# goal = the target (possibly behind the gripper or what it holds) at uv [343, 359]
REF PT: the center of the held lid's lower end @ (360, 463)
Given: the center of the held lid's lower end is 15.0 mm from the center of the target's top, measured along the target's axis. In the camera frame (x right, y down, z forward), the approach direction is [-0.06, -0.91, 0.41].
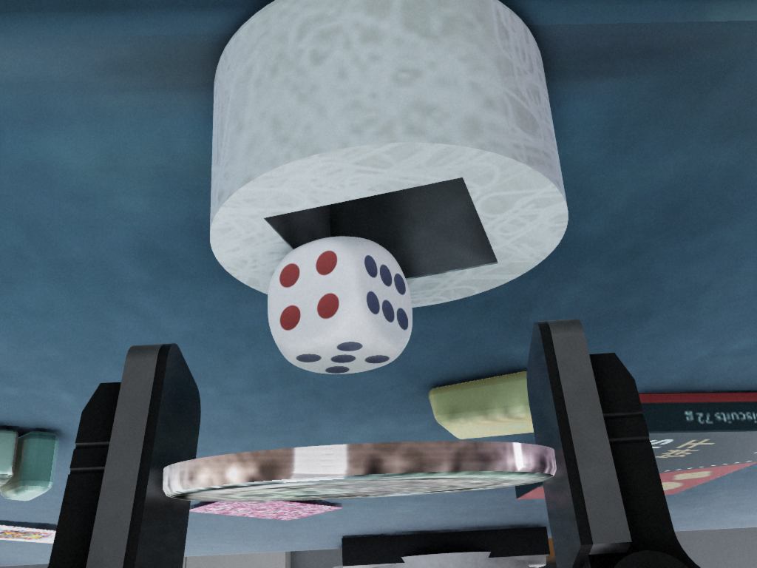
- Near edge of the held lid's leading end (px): (361, 443)
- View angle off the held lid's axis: 85 degrees
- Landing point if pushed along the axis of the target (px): (356, 372)

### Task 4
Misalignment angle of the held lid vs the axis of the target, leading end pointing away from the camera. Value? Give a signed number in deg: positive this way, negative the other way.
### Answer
-7

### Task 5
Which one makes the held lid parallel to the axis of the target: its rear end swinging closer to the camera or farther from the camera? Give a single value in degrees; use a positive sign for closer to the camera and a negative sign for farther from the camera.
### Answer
7

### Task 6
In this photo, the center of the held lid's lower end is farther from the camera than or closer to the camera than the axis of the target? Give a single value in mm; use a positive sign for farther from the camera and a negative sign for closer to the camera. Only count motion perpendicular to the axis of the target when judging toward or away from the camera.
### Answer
6.9

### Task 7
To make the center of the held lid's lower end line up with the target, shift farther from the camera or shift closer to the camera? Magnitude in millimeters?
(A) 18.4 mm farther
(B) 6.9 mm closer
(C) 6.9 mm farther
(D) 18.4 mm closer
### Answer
B

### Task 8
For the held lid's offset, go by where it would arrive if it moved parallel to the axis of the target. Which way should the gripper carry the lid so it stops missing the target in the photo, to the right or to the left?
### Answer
It should carry it to the left.

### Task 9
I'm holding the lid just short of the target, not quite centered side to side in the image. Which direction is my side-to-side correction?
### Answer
Leftward.
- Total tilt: 8 degrees
